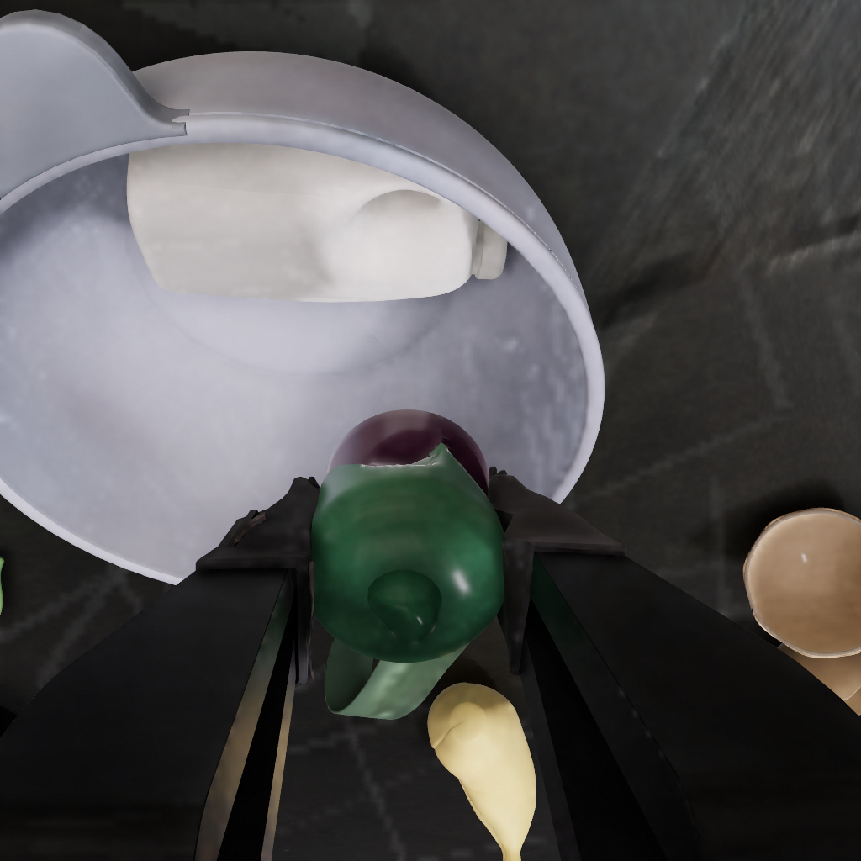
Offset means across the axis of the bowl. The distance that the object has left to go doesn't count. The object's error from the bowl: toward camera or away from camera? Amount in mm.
Toward camera, 6.3 mm.
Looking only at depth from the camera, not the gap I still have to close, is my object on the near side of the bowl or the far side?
It's on the near side.
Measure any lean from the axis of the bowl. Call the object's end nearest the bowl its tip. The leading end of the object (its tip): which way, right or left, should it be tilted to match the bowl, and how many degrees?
Left, 3°
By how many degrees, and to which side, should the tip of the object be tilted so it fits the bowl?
3° to the left
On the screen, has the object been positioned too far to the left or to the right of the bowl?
It has been positioned too far to the right.
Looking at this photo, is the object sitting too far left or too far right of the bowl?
It's sitting too far right.
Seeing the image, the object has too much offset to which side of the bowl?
The right
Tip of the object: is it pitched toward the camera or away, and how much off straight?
Away, 23°
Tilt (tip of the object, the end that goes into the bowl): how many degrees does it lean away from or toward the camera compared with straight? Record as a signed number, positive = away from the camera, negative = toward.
23°
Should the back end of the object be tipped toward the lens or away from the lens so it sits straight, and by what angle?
Away from the lens, 23°
